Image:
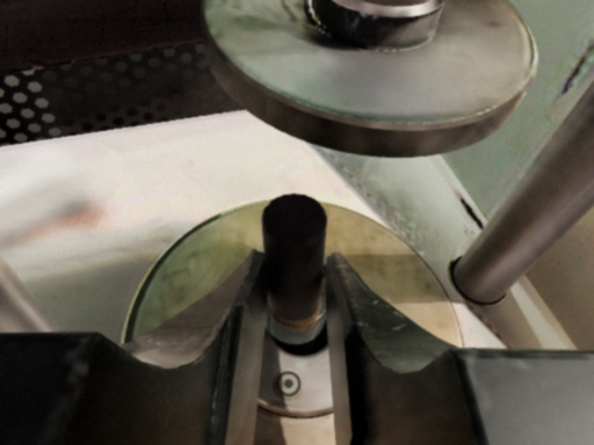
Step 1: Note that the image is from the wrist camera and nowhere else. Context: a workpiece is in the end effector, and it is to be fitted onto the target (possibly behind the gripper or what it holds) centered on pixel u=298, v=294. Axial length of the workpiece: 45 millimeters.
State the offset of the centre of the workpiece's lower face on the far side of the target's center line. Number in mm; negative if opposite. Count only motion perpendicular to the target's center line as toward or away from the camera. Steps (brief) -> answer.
Lower end at (294, 298), target at (298, 294)
Gap along the axis ≈ 5.5 mm
Pushed straight on, it lands at (292, 305)
Its miss has a component of 11.6 px nearer to the camera
Scale that way ≈ 2.52 px/mm
Offset = 11.6 / 2.52 = 4.6 mm
Final answer: -4.6
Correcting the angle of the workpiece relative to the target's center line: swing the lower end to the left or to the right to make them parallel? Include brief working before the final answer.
Lower end at (294, 298)
30 mm back along its center line: (294, 248)
If it were straight, that would be at (303, 252)
The difference has a component of 9.6 px to the left
At about 3.4 px/mm, that's 9.6 / 3.4 = 2.8 mm
Its upper end leans asin(2.8 / 30) = 5° that way, so its lower end points to the right
Final answer: left
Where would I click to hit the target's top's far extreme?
(303, 266)
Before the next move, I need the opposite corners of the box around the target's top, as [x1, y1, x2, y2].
[265, 266, 331, 325]
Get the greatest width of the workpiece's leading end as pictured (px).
52
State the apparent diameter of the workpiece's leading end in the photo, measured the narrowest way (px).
46
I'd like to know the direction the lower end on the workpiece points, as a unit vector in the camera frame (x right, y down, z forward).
[0.00, 0.63, 0.78]
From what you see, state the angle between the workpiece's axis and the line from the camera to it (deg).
29
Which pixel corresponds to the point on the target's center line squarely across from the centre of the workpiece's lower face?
(299, 287)
